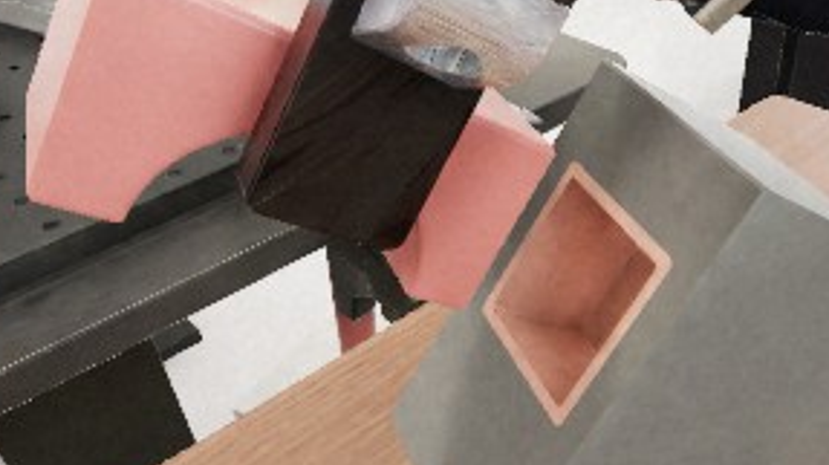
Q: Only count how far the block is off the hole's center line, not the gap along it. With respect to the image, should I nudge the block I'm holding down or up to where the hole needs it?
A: down
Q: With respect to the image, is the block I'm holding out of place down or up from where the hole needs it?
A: up
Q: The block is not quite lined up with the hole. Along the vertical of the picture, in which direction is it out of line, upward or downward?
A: Upward
